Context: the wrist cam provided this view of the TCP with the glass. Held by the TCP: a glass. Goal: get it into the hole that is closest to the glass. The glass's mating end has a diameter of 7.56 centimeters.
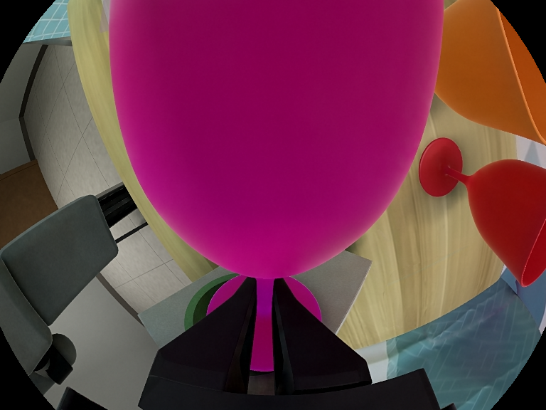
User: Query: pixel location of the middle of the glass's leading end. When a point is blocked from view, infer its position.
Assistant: (264, 316)

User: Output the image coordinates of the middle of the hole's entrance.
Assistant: (248, 315)

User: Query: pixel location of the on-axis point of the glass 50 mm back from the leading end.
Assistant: (265, 272)

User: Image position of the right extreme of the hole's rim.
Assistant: (304, 312)

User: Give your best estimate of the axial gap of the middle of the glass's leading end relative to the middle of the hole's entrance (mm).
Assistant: 7.6 mm

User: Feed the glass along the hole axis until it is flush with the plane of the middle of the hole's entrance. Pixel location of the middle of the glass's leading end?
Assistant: (263, 322)

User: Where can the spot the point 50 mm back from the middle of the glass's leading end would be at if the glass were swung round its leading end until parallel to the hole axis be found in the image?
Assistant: (265, 259)

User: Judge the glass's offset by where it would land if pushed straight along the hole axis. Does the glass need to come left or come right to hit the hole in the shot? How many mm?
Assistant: Left, 10.2 mm

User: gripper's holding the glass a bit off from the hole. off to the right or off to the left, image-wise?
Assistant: to the right

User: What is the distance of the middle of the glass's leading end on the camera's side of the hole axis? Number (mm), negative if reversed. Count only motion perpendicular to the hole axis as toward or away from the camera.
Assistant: 6.7

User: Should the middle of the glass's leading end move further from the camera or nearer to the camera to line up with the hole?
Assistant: further

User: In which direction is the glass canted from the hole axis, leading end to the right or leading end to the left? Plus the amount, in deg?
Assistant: right, 1 degree

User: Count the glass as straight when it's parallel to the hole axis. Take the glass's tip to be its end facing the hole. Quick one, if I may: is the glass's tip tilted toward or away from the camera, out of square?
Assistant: Away

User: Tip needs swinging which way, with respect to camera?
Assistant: Toward the camera.

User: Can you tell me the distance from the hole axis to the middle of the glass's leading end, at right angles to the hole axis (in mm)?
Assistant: 12.2 mm
